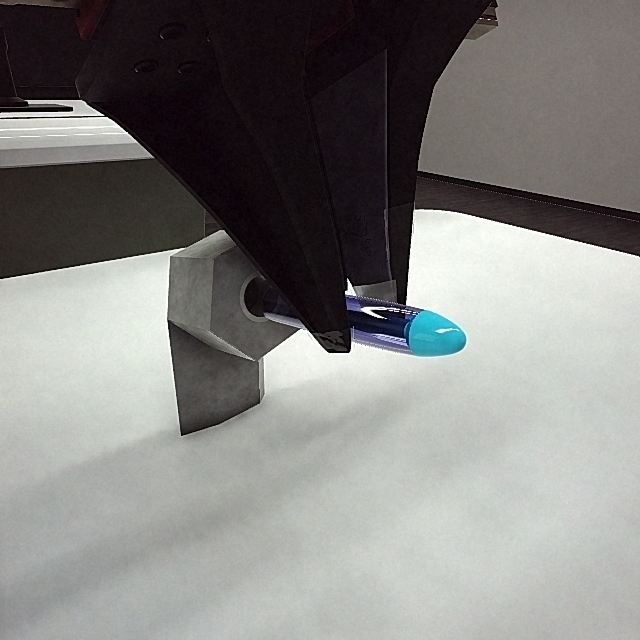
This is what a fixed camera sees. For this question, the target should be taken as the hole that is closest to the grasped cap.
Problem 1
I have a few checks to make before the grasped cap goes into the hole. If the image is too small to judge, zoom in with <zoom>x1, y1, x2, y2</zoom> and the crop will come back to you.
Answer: <zoom>200, 190, 380, 370</zoom>
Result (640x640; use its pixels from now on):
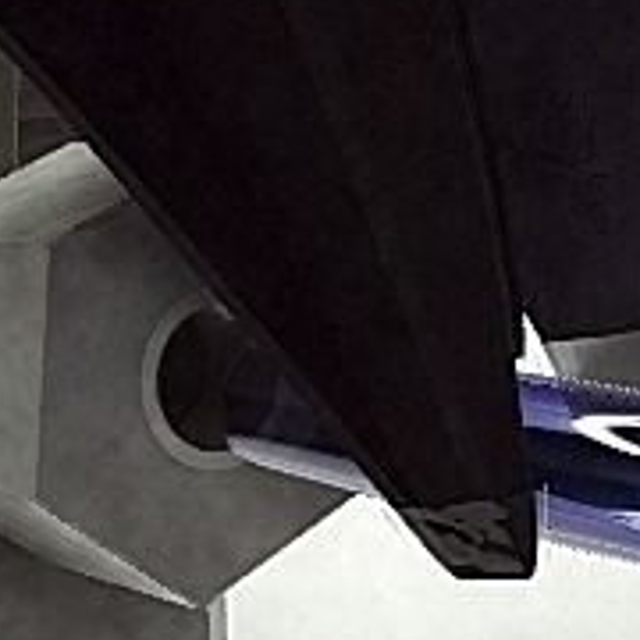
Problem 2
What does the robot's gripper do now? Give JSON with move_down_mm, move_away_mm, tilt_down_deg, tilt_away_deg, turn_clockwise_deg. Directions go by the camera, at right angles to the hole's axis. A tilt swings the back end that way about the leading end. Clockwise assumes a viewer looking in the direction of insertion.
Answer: {"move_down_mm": -1.1, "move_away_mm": -3.7, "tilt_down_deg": -2, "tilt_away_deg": 1, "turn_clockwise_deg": 0}
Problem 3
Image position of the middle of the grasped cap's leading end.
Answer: (274, 400)
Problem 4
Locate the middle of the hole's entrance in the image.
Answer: (219, 378)
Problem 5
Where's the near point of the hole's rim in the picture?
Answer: (157, 369)
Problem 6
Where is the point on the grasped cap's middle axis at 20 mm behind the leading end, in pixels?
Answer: (423, 431)
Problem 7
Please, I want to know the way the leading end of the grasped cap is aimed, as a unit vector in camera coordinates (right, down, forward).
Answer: [-0.65, -0.15, 0.75]
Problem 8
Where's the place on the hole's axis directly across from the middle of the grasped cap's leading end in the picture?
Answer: (242, 382)
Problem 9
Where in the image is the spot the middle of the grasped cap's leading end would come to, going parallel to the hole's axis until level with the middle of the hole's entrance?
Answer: (251, 396)
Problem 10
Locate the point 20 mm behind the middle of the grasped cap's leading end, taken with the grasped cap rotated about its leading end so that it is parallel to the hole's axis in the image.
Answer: (429, 424)
